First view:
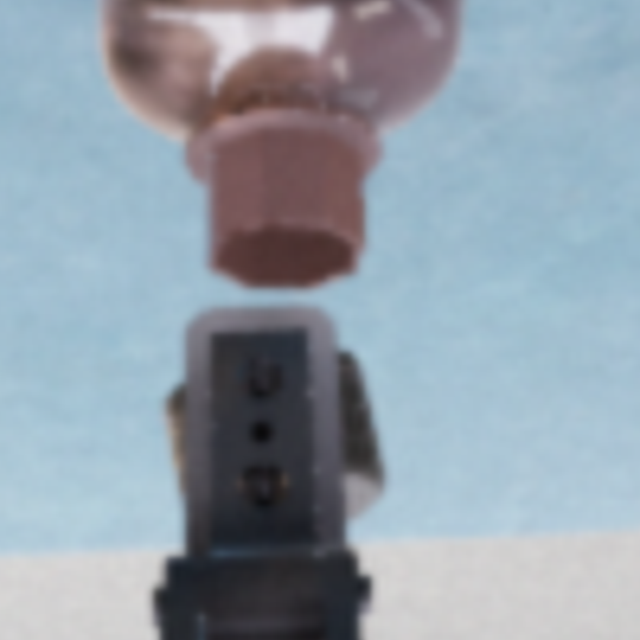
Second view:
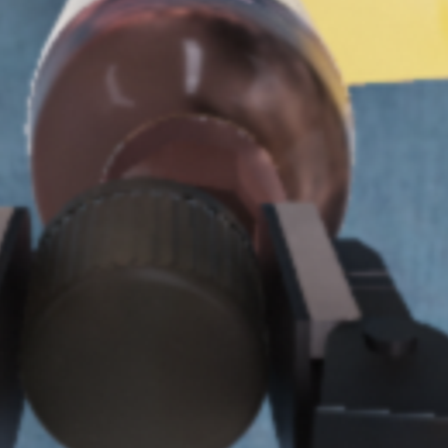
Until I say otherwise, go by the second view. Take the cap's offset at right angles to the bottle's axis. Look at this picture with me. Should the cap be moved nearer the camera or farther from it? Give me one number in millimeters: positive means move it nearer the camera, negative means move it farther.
-3.9 mm
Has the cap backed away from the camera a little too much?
No
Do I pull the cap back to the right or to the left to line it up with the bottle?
right
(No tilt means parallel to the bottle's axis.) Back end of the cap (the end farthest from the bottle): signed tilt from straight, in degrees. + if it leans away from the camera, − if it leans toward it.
11°
